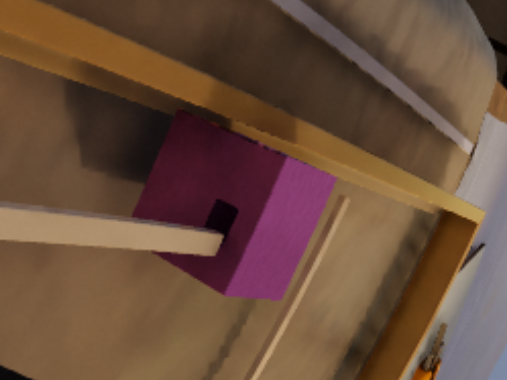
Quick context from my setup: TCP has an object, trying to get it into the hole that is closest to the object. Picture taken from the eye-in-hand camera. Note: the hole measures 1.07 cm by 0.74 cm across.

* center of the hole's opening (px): [219, 223]
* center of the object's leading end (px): [214, 243]
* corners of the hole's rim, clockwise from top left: [216, 197], [239, 209], [221, 248], [199, 236]
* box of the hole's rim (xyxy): [199, 197, 239, 248]
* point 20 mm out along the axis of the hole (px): [178, 213]
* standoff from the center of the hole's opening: 4.2 mm
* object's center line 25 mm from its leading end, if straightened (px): [160, 233]
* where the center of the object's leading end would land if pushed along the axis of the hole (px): [222, 244]

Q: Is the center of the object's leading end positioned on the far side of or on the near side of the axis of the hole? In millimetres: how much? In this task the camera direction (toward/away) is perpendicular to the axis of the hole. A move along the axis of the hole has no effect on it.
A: 2.3 mm to the near side

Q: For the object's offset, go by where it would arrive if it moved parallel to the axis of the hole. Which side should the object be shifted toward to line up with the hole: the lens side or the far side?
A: the far side

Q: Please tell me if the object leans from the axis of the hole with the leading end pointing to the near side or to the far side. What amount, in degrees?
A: 4° to the far side

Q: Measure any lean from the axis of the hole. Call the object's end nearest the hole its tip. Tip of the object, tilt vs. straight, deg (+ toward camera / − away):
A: -4°

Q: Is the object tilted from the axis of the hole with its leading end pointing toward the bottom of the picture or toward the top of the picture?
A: up

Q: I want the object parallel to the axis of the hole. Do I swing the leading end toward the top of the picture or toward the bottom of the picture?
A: down
